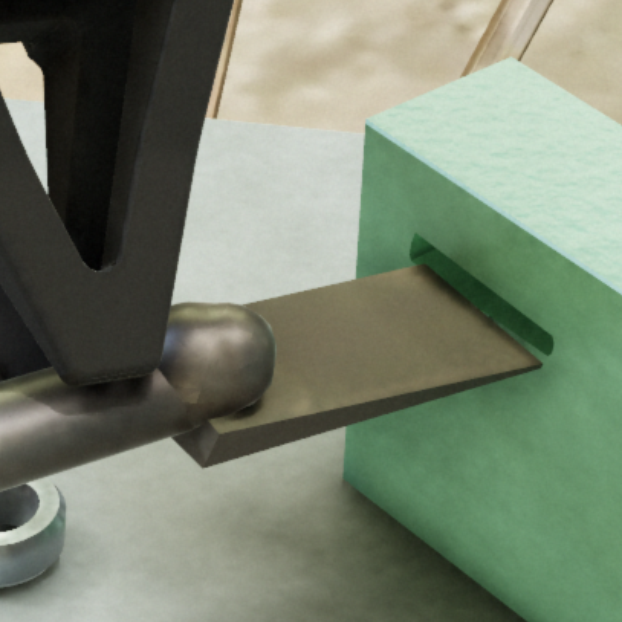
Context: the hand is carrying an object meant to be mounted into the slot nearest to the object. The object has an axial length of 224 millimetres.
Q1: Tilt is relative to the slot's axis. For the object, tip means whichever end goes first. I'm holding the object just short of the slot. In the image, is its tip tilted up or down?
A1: Down
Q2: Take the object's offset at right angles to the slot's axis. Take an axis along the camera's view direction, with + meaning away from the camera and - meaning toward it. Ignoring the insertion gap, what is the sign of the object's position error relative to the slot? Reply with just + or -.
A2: -
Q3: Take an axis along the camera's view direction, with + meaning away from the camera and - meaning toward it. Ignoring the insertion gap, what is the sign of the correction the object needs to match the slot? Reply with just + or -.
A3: +
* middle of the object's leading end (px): [482, 314]
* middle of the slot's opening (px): [480, 293]
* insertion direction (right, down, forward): [0.75, -0.36, 0.55]
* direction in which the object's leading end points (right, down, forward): [0.80, -0.24, 0.55]
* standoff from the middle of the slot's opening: 3.2 mm
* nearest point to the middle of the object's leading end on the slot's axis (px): [465, 300]
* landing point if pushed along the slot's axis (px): [497, 307]
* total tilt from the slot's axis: 7.9°
